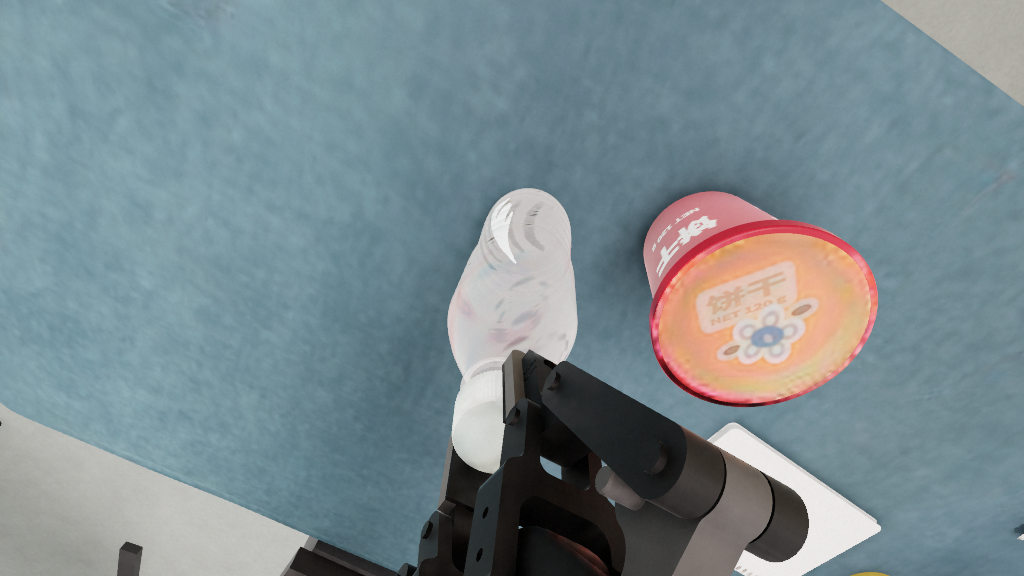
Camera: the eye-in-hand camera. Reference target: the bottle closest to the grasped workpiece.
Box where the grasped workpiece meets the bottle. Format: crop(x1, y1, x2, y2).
crop(410, 320, 560, 470)
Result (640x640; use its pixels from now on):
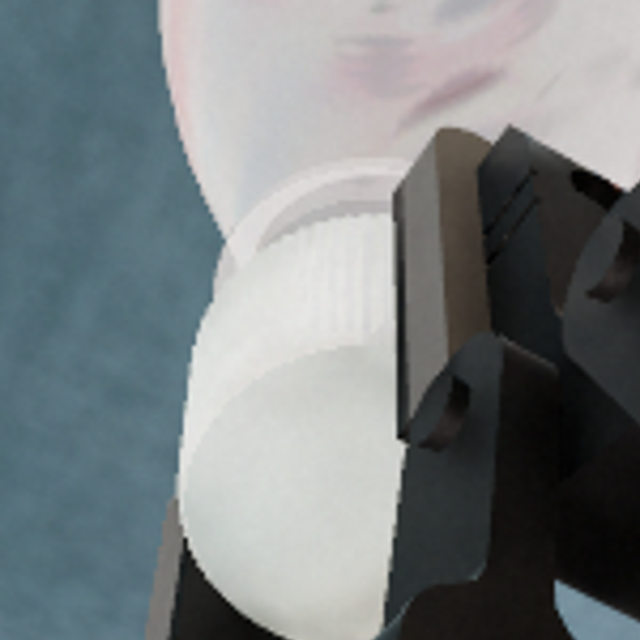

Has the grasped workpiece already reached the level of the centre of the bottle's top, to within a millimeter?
No
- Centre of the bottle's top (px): (385, 313)

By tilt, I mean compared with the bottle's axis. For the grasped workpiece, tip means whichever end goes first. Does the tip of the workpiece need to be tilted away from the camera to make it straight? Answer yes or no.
no
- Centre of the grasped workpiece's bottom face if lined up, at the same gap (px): (374, 375)

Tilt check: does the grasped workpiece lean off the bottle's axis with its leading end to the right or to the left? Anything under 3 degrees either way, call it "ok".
Left
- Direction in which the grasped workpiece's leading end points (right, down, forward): [-0.03, -0.37, 0.93]
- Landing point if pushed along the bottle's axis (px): (389, 310)
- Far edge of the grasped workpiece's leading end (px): (356, 521)
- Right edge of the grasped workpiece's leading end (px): (562, 392)
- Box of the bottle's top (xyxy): [213, 172, 557, 444]
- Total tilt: 9 degrees
